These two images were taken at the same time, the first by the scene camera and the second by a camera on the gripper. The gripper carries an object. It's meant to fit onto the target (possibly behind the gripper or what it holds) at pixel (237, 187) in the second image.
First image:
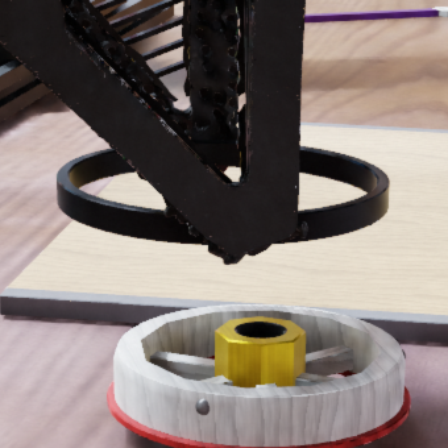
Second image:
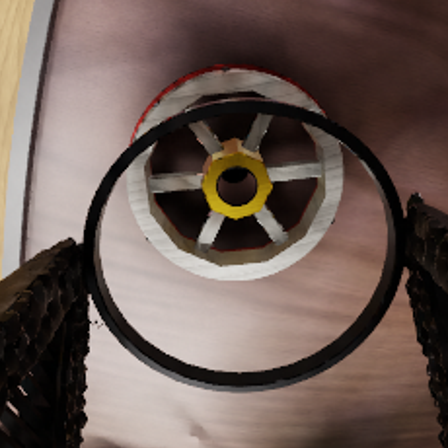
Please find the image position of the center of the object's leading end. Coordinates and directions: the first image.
[224, 201]
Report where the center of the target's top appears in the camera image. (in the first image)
[259, 329]
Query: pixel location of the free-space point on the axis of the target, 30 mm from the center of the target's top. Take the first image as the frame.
[262, 199]
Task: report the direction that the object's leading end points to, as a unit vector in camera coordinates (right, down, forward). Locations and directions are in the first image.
[-0.03, 0.93, 0.36]
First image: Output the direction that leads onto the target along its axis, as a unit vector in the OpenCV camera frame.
[-0.03, 0.93, 0.36]
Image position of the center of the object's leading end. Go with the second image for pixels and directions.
[246, 257]
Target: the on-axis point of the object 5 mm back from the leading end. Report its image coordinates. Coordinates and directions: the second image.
[247, 266]
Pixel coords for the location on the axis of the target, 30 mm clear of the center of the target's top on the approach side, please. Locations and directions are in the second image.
[243, 223]
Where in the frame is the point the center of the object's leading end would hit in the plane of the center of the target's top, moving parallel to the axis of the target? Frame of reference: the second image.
[239, 215]
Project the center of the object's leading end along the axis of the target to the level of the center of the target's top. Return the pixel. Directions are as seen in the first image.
[222, 330]
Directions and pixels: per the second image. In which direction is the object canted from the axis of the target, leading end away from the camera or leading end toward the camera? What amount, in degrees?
0 degrees
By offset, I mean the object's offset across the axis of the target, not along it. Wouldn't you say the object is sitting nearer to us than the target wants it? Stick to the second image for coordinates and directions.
No
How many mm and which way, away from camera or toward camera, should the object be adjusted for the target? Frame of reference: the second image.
8.4 mm toward the camera.
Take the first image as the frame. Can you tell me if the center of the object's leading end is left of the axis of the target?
Yes
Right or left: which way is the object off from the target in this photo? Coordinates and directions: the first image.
It's off to the left.
